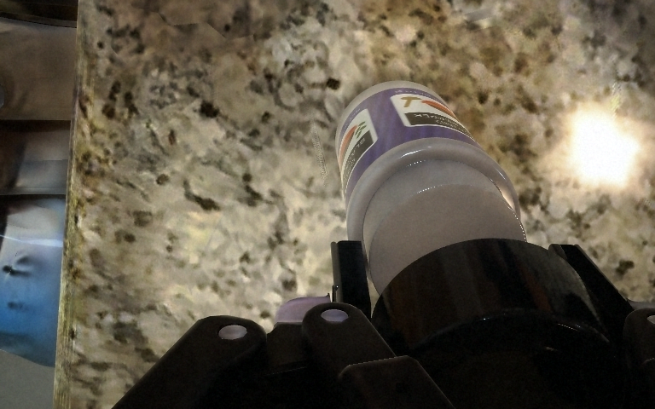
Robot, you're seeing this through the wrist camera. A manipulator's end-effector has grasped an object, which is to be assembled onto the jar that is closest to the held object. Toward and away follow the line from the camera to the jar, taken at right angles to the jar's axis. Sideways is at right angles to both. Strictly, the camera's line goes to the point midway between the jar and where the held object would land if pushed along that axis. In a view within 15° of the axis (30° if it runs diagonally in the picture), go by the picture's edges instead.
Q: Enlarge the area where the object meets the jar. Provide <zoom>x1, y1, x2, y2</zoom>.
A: <zoom>265, 19, 655, 409</zoom>
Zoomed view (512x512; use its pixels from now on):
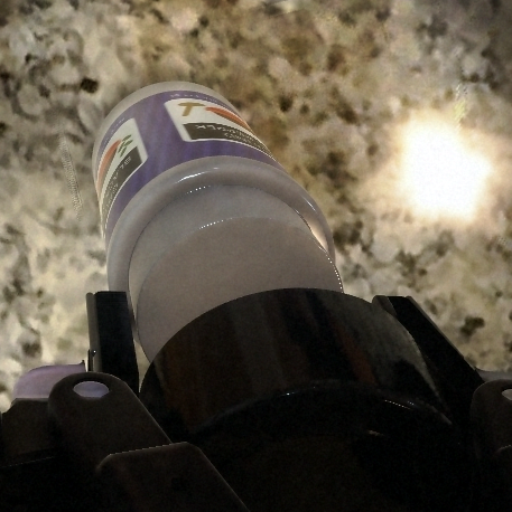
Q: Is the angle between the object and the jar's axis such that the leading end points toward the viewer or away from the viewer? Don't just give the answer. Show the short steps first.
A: Leading end at x=280, y=402
20 mm back along its center line: x=309, y=502
If it were straight, that would be at x=314, y=480
The difference has a component of 20.8 px away from the viewer
At about 5.96 px/mm, that's 20.8 / 5.96 = 3.5 mm
Its tail end leans asin(3.5 / 20) = 10° that way, so its leading end points toward the viewer
Answer: Toward
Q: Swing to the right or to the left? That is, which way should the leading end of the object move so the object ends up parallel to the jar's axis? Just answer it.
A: Left
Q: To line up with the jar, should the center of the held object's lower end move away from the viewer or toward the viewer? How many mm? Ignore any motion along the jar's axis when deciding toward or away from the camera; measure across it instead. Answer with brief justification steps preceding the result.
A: Leading end at x=280, y=402, jar at x=240, y=315
Gap along the axis ≈ 27.5 mm
Pushed straight on, it lands at x=245, y=324
Its miss has a component of 10.3 px away from the viewer
Scale that way ≈ 4.78 px/mm
Offset = 10.3 / 4.78 = 2.2 mm
Answer: Toward, 2.2 mm
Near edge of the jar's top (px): x=201, y=225
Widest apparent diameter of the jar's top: 211 px
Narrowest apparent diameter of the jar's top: 184 px
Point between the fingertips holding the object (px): x=241, y=336
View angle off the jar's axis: 28°
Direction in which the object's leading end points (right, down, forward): [-0.01, -0.54, 0.84]
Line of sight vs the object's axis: 45°
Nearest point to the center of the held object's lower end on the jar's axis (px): x=275, y=392
